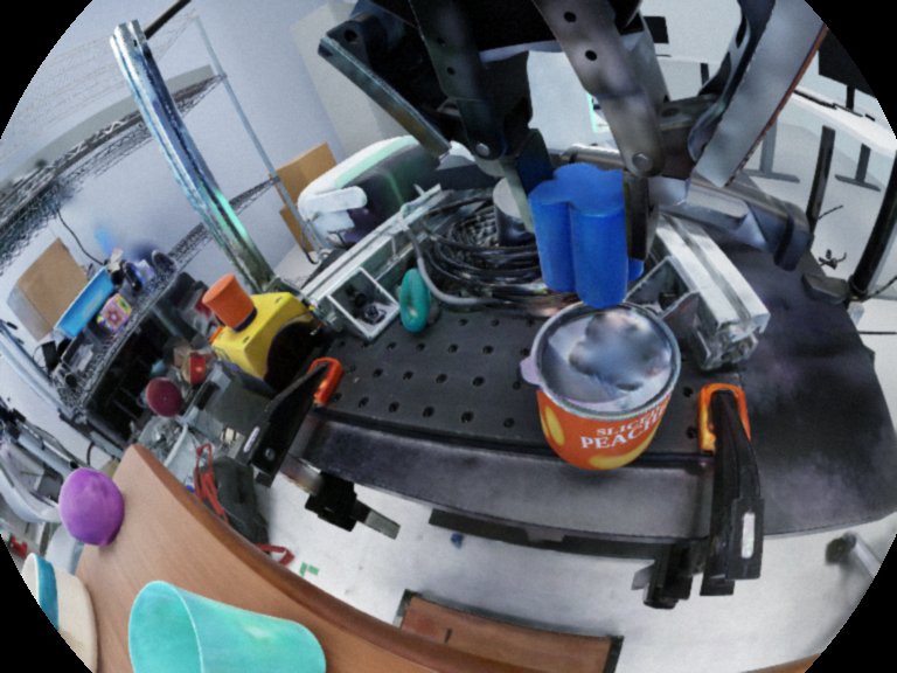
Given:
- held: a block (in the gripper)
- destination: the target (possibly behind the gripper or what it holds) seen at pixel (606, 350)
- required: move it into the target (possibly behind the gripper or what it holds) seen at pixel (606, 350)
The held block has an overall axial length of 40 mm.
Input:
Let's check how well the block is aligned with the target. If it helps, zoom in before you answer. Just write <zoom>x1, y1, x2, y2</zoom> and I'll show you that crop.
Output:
<zoom>460, 80, 880, 500</zoom>
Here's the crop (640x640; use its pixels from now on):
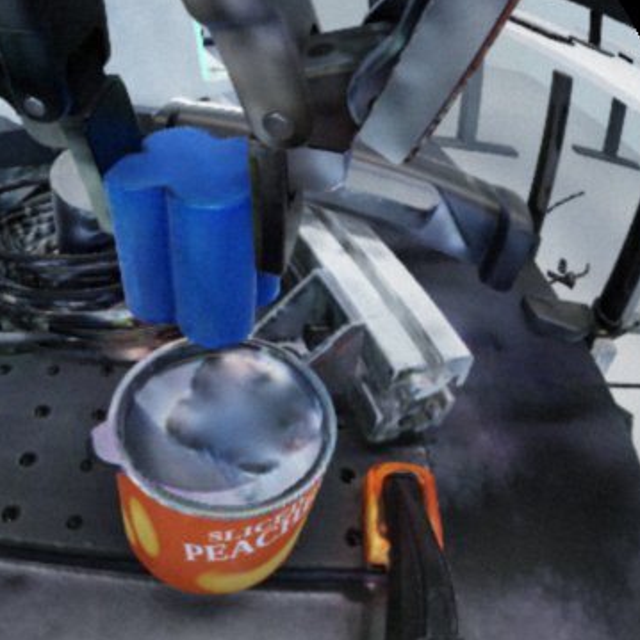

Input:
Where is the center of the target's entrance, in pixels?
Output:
[223, 412]

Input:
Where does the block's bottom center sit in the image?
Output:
[203, 293]

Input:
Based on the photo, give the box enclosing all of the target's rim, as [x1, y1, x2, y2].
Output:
[120, 340, 322, 505]

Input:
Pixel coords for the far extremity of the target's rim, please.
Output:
[225, 340]

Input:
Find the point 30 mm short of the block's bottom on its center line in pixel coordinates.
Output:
[198, 197]

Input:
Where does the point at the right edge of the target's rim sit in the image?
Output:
[324, 419]

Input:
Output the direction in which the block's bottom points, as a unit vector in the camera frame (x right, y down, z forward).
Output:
[0.31, 0.64, 0.70]

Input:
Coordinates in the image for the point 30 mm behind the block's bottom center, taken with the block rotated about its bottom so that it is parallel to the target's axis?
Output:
[199, 195]

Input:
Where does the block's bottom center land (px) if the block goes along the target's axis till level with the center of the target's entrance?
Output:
[203, 352]

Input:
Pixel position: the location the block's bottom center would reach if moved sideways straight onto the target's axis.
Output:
[227, 352]

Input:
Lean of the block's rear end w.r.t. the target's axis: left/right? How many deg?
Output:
left, 1°

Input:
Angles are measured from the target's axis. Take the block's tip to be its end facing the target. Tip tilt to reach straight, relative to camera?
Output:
2° toward the camera.

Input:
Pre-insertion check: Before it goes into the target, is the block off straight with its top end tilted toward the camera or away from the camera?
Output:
Its top end is tilted 2° toward the camera.

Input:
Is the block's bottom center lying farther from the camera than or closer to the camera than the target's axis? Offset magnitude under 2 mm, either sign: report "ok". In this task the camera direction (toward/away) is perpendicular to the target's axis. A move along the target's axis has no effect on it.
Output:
farther
